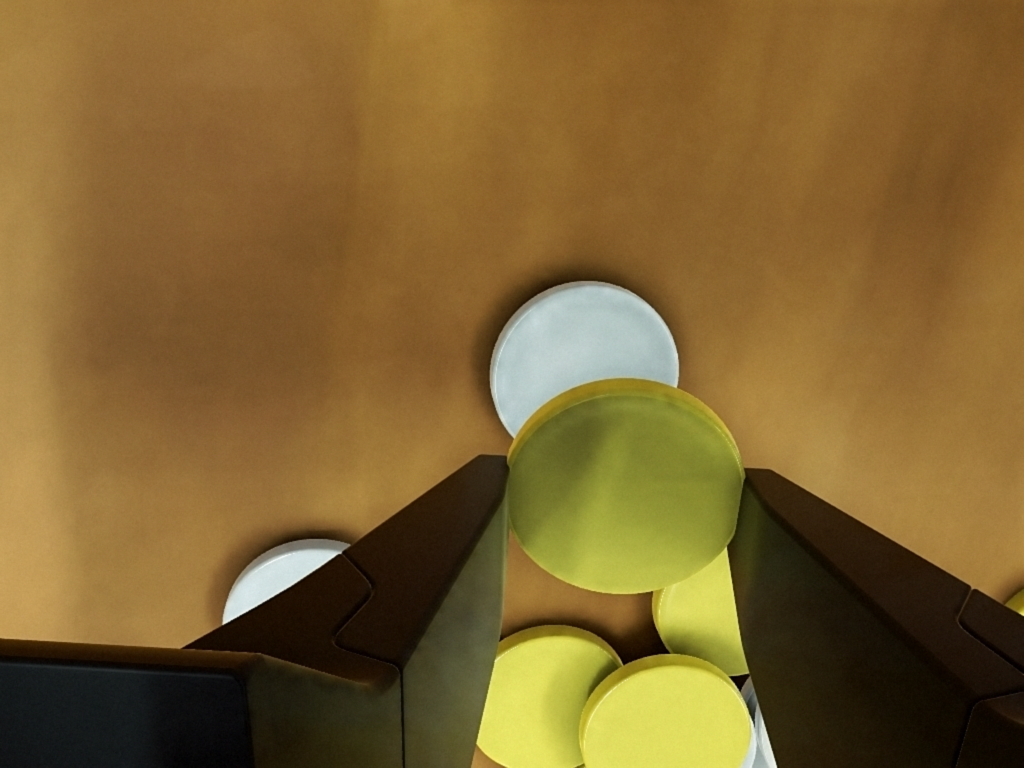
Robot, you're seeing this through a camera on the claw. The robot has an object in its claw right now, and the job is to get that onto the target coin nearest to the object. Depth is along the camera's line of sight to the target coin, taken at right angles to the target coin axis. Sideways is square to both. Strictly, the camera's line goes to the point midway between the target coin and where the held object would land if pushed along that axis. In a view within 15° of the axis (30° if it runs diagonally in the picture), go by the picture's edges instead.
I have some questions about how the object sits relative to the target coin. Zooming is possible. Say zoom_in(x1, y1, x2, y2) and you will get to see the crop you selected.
zoom_in(380, 170, 920, 710)
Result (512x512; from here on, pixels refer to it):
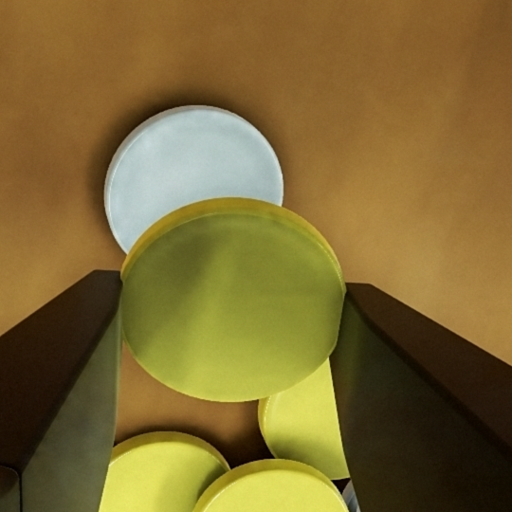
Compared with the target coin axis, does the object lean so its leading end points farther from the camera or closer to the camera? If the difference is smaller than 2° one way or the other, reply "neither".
neither
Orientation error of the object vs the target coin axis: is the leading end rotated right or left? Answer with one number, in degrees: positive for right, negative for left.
13
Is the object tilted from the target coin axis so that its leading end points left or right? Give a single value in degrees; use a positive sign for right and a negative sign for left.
13
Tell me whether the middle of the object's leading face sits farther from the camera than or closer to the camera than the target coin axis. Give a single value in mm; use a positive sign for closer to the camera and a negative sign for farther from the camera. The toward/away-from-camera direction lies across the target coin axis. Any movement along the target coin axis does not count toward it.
-2.5
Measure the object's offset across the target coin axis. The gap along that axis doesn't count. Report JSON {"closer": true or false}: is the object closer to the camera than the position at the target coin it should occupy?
{"closer": false}
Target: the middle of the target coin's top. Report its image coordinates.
(196, 198)
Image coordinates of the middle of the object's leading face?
(229, 296)
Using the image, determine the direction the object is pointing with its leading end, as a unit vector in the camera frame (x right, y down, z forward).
[0.06, -0.44, 0.90]
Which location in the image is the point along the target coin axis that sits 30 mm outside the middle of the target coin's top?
(245, 276)
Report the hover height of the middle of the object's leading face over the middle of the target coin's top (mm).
27.6 mm
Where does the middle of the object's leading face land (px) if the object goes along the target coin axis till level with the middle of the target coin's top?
(187, 221)
